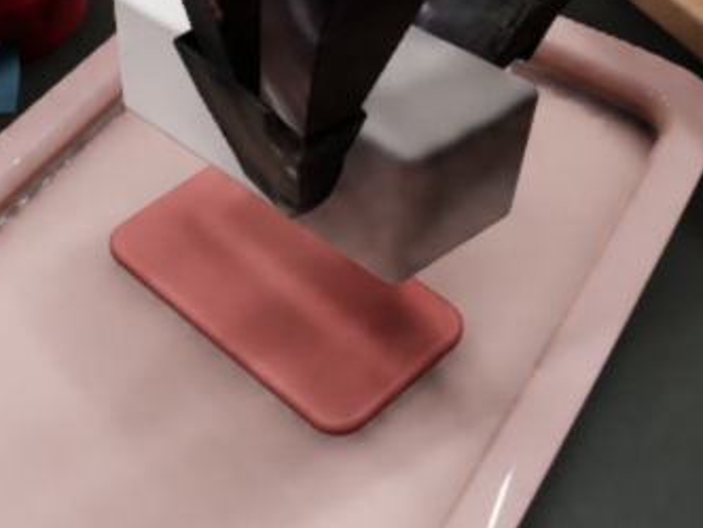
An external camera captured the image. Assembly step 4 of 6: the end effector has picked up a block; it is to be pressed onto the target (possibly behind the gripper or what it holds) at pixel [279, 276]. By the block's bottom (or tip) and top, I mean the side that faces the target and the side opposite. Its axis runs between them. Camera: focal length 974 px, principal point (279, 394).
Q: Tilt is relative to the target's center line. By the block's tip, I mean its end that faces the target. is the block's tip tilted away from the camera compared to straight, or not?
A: no

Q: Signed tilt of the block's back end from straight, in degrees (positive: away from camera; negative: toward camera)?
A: +8°

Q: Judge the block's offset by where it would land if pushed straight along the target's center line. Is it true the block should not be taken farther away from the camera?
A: No

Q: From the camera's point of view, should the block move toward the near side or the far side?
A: Toward the far side.

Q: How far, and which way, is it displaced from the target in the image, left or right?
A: 5.5 mm right

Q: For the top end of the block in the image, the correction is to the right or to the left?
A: left

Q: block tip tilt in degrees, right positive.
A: -3
